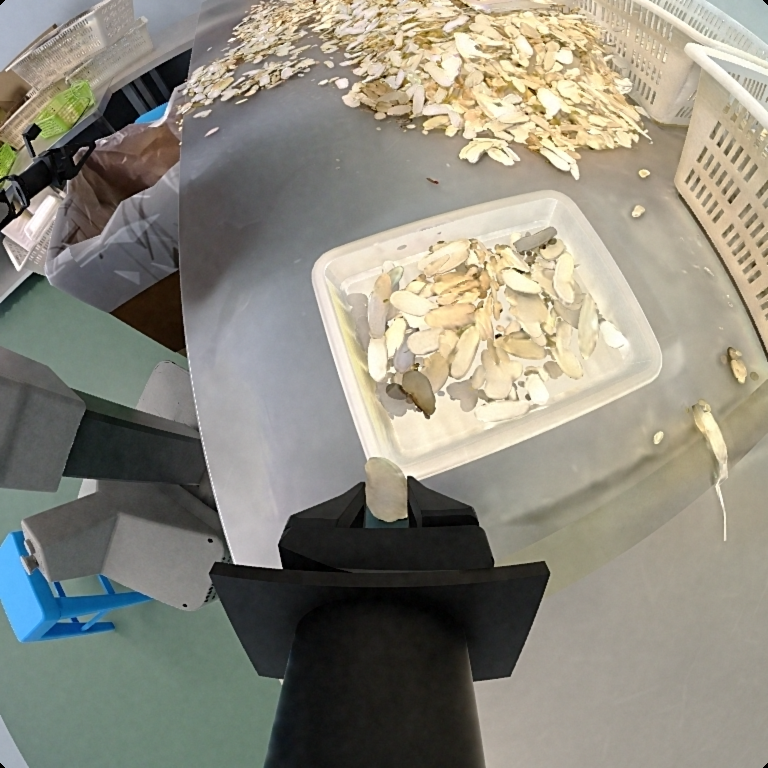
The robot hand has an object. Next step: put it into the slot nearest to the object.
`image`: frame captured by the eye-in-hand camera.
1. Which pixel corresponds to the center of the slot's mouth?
(401,518)
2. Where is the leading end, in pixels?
(392,521)
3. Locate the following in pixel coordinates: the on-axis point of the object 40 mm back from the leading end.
(381,468)
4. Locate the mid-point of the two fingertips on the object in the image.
(386,488)
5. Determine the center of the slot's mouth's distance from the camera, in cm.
22.2 cm
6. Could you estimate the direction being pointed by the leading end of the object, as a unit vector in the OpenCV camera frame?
[0.15, 0.89, 0.43]
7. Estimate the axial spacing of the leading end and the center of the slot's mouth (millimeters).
0.9 mm
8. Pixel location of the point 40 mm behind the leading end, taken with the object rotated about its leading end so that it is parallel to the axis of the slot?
(380,460)
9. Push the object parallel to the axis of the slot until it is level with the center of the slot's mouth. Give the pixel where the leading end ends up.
(392,522)
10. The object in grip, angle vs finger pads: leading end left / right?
Right
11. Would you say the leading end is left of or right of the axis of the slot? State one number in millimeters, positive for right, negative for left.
-5.4
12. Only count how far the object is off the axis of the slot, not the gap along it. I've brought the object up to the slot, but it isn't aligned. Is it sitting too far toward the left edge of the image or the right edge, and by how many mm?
The left edge, 5.4 mm
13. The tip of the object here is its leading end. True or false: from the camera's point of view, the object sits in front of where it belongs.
True
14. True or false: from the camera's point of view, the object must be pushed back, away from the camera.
True
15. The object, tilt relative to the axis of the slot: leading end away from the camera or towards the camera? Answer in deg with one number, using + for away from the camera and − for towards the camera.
+12
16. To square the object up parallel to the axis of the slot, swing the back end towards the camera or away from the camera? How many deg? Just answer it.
Away, 12°
